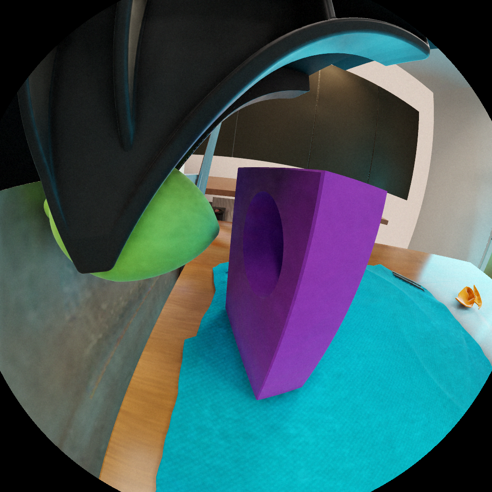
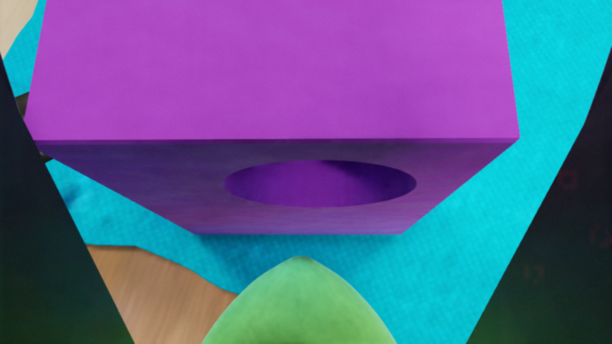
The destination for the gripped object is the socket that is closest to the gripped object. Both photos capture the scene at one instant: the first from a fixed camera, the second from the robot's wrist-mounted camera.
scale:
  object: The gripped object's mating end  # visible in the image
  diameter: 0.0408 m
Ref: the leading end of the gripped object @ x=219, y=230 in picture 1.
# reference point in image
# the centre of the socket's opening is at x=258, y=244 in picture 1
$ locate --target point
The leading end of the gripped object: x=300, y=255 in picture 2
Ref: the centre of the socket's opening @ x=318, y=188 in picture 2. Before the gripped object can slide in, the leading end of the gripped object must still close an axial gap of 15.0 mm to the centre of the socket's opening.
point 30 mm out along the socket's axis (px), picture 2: x=319, y=333
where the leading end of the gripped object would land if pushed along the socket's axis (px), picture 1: x=256, y=231
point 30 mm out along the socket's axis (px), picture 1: x=179, y=244
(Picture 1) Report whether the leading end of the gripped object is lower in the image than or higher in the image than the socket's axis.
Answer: higher
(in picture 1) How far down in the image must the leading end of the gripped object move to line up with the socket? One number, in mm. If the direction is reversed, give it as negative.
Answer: 5.2
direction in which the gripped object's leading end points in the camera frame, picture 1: [0.92, 0.14, 0.36]
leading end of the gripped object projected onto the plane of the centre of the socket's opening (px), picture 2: x=301, y=183
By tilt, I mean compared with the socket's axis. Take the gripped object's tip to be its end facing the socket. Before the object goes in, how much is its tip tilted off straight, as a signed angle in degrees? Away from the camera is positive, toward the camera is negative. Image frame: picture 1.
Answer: +4°
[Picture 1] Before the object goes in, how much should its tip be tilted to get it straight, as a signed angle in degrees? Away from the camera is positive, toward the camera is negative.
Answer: -4°
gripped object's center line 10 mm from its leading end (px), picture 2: x=300, y=307
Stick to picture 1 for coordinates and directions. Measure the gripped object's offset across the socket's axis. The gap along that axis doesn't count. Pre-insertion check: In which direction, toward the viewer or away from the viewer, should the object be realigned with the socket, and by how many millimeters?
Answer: Toward the viewer, 2.1 mm
